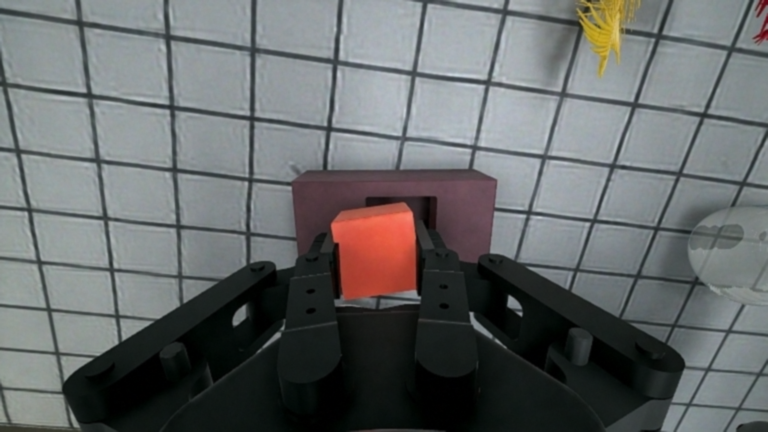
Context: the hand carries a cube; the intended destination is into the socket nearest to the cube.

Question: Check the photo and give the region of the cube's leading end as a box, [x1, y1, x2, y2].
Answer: [339, 201, 413, 274]
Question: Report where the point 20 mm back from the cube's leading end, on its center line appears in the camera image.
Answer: [377, 247]
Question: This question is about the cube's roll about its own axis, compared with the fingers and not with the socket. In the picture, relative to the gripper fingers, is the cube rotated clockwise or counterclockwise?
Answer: It's rotated counterclockwise.
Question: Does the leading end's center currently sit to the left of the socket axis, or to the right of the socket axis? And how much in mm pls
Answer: 13.2 mm left
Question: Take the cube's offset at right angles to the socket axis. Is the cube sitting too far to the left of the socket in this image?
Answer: Yes
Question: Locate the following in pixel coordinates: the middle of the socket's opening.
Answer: [400, 231]
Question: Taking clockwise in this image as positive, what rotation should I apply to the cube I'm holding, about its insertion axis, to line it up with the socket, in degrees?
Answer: +8°
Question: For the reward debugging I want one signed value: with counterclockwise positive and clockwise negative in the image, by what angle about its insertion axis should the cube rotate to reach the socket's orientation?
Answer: -8°
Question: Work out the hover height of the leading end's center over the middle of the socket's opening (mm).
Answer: 3.7
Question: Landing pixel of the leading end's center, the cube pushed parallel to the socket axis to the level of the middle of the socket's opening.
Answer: [377, 236]
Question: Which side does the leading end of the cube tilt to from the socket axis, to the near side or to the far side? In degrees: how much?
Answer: 8° to the far side
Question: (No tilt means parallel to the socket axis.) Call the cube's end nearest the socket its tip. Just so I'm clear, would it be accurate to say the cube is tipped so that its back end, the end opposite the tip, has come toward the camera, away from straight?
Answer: Yes
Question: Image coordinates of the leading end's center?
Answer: [377, 238]
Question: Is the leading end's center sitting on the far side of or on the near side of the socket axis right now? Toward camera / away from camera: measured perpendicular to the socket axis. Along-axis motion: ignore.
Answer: Far side
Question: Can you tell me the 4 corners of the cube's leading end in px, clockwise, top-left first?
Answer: [339, 211], [405, 201], [413, 264], [350, 274]
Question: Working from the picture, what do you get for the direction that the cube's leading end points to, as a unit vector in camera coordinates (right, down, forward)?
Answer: [-0.02, -0.15, 0.99]
